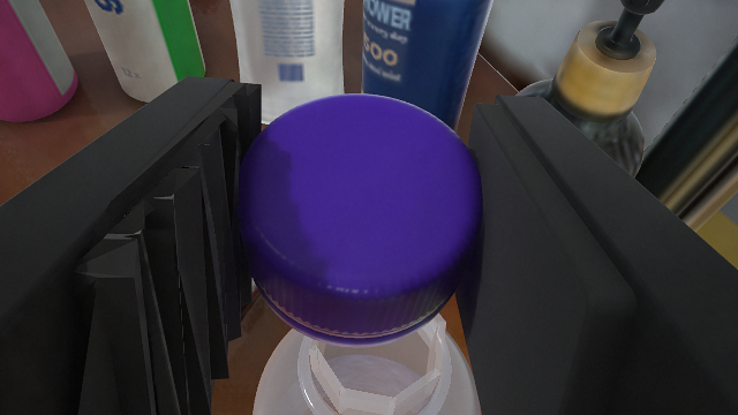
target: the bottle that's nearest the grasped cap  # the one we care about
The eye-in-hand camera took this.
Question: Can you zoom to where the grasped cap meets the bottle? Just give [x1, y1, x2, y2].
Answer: [160, 65, 510, 415]
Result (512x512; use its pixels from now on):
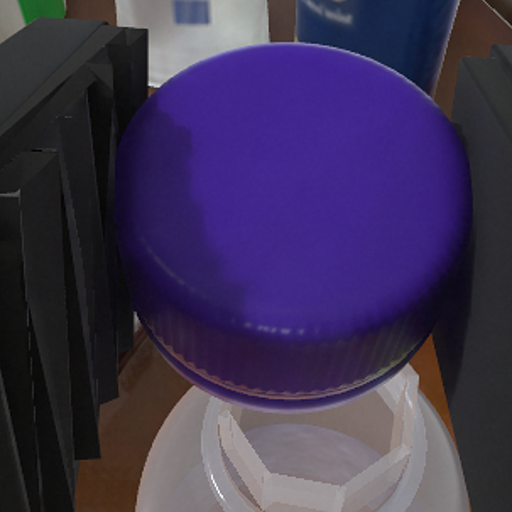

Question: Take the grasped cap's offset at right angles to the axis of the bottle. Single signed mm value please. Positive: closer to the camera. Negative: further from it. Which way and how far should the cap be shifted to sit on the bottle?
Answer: 2.6

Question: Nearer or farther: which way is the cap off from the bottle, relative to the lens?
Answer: Farther

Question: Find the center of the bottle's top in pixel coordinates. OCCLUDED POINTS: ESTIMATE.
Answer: (319, 395)

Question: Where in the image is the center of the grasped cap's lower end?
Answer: (287, 266)

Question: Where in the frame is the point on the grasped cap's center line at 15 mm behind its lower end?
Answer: (294, 176)

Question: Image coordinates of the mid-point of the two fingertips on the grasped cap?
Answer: (292, 179)

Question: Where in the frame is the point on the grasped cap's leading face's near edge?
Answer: (270, 414)

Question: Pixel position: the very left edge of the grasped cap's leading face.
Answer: (134, 250)

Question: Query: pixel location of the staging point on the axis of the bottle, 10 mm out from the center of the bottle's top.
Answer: (324, 362)

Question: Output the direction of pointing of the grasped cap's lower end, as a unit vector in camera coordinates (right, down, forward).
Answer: [-0.06, 0.55, 0.83]

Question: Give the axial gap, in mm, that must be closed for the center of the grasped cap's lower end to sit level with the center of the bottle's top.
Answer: 25.9 mm

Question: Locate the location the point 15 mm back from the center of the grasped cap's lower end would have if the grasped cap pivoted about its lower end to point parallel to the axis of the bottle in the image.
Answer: (292, 176)
